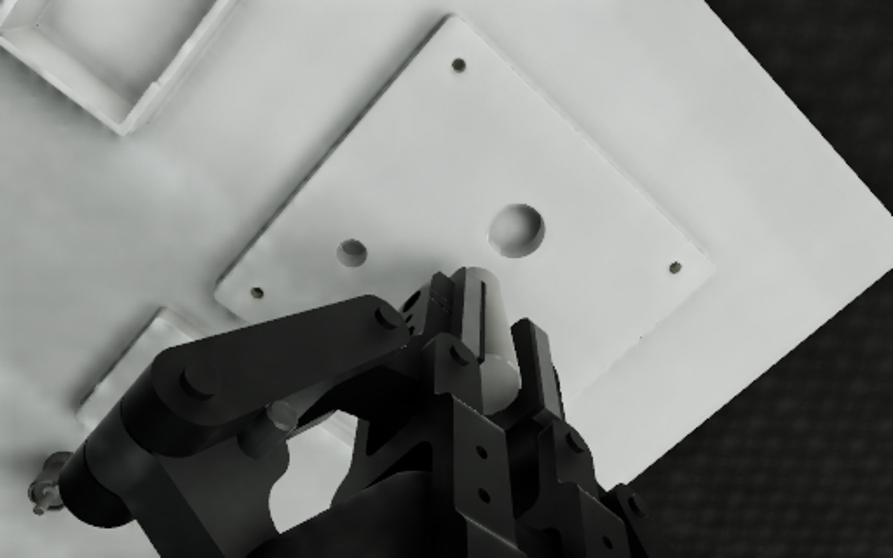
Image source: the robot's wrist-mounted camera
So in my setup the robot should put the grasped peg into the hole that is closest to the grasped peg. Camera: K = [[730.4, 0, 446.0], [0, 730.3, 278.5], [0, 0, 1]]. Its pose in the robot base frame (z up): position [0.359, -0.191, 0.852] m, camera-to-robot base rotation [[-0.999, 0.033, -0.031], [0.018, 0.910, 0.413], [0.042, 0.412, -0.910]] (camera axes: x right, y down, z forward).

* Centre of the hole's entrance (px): [515, 231]
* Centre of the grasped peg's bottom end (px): [473, 291]
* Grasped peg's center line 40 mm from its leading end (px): [483, 364]
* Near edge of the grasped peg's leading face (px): [466, 267]
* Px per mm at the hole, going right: 3.4
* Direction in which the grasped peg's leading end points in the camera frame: [-0.03, -0.42, 0.91]
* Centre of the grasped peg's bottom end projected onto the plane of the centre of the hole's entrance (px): [469, 272]
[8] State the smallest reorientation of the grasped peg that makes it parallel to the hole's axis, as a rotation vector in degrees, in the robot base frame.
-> [0, -1, 0]
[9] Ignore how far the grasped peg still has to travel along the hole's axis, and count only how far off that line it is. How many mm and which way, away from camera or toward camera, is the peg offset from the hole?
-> 9.1 mm away from the camera.
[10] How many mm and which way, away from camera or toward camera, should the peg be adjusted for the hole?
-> 9.1 mm toward the camera.
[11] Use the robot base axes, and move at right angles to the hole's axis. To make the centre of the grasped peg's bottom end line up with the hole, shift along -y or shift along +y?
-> -y
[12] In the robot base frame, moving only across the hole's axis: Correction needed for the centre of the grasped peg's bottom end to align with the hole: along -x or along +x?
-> -x
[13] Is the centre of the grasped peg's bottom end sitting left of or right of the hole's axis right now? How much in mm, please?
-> Left, 16.5 mm
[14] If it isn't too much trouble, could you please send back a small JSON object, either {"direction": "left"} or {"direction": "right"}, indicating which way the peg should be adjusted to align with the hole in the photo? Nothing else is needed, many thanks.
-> {"direction": "right"}
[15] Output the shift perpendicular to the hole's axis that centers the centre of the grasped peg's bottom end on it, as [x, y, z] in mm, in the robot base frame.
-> [-13.7, -12.8, 0.0]
